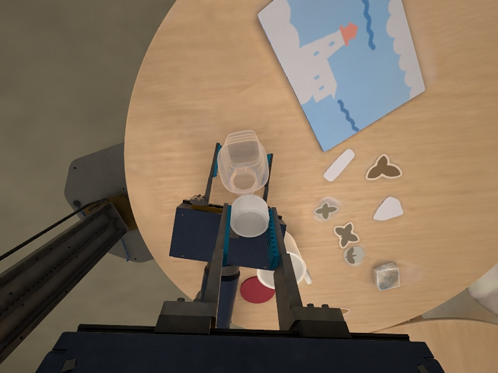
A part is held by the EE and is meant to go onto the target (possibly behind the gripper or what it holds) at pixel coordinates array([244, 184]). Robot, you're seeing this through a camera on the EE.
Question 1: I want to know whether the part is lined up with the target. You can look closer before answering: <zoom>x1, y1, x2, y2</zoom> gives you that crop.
<zoom>190, 150, 290, 250</zoom>
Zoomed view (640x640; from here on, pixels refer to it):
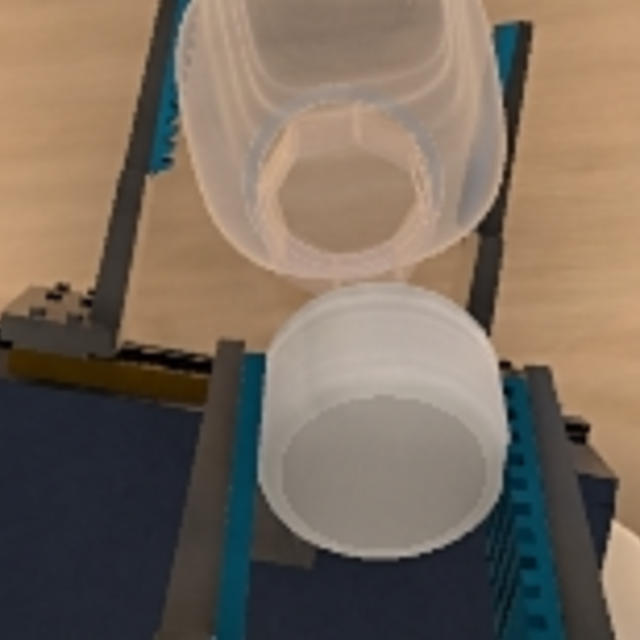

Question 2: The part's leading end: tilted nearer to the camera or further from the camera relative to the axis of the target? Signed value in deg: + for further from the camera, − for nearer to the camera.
-11

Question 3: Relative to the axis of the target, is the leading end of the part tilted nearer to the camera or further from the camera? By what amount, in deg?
Nearer, 11 degrees

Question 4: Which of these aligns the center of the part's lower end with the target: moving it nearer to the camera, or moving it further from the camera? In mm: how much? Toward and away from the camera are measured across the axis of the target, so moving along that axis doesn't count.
Nearer, 14.8 mm

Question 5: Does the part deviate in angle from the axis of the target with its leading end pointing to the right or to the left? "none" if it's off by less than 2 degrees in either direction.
none

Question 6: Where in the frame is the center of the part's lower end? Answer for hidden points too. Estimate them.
x=379, y=369

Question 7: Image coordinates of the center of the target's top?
x=346, y=222

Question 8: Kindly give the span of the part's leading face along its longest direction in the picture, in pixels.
225 px

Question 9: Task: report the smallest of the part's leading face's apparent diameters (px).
177 px

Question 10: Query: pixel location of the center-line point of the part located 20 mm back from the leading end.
x=383, y=466

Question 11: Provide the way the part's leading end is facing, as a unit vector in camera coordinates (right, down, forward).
[-0.02, -0.53, 0.85]

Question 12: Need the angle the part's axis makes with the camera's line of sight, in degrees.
38 degrees

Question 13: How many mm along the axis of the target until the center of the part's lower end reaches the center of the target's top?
19.8 mm

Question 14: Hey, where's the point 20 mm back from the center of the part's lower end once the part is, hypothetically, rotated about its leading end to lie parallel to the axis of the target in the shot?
x=384, y=441

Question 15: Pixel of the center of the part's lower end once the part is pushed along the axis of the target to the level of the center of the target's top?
x=376, y=311
